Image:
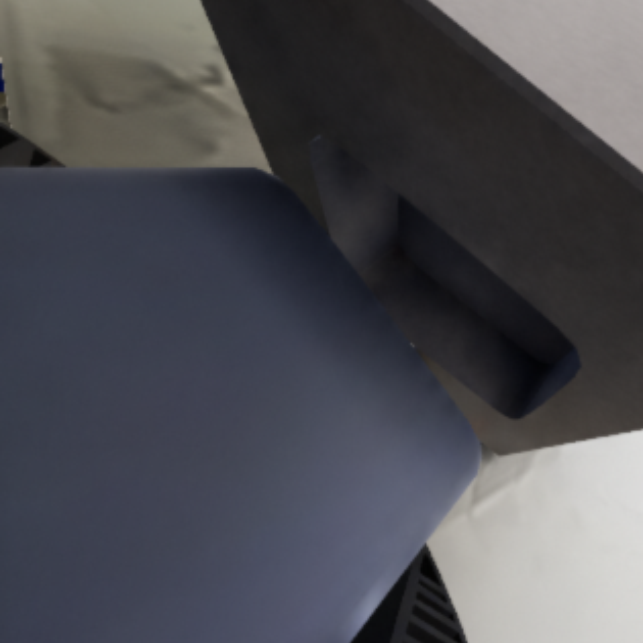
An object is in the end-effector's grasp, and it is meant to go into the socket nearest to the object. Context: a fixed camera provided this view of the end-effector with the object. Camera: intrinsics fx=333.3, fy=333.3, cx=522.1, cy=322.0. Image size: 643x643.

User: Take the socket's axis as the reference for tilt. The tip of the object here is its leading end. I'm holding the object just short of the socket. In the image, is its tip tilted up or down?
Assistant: Down
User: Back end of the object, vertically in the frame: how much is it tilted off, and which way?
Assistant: 13°, up
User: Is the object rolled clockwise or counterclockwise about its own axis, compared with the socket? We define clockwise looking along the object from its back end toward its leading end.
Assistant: clockwise
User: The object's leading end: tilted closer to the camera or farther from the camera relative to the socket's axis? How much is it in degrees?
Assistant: 20° farther
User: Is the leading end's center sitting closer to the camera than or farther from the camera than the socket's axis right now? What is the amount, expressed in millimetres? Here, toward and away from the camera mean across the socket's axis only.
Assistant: 4.0 mm farther
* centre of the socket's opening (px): [436, 316]
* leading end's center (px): [344, 376]
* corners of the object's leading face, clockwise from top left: [269, 150], [519, 461], [389, 512], [237, 322]
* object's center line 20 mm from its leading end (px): [230, 440]
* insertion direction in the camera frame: [0.54, -0.67, 0.51]
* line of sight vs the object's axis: 66°
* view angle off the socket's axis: 68°
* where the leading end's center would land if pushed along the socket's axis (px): [418, 307]
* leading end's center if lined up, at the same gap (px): [363, 389]
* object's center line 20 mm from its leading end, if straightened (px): [251, 462]
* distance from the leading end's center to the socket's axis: 6.0 mm
